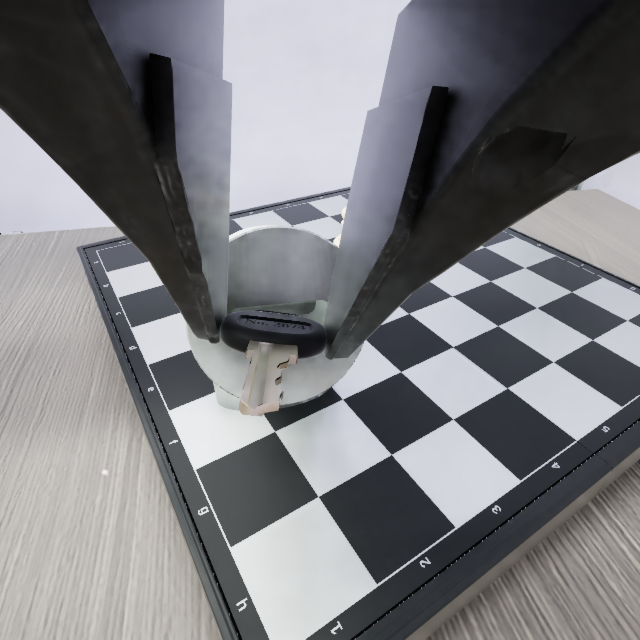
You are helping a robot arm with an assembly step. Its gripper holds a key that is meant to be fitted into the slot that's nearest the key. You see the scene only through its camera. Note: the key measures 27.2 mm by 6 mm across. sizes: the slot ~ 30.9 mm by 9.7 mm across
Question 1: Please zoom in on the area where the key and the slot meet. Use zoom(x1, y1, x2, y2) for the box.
zoom(140, 250, 390, 500)
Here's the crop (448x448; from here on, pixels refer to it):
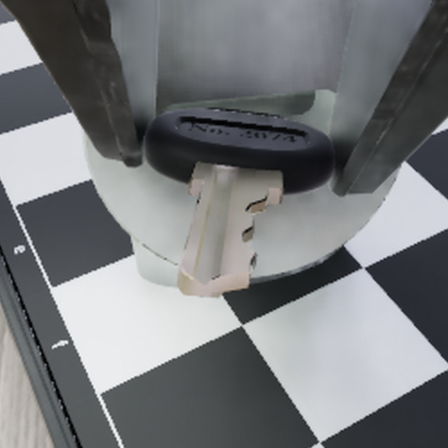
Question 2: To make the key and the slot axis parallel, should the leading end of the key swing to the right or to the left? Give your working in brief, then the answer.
Leading end at [244, 128]
50 mm back along its center line: [229, 232]
If it were straight, that would be at [295, 236]
The difference has a component of 65.6 px to the left
At about 10.18 px/mm, that's 65.6 / 10.18 = 6.4 mm
Its tail end leans asin(6.4 / 50) = 7° that way, so its leading end points to the right
Answer: left
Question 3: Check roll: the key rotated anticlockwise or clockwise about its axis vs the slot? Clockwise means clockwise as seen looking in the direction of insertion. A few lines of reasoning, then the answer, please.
Across its leading end, its midline runs from [191, 121] to [295, 134]
Matched to the slot, that would run from [191, 132] to [296, 124]
So it's rolled about 11° clockwise
Answer: clockwise
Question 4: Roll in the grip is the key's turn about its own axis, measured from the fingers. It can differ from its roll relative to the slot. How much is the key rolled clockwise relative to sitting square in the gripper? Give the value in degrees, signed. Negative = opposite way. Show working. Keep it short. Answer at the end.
Across its leading end, its midline runs from [191, 121] to [295, 134]
Square in the fingers, that would run from [191, 122] to [295, 133]
So it's rolled about 1° clockwise
Answer: 1
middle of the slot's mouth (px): [252, 125]
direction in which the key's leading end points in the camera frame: [-0.07, -0.20, 0.98]
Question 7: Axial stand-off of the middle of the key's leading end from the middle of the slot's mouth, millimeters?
Unclear when looking along the axis: roughly 0 to 6 mm. A side view would help.
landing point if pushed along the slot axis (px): [242, 125]
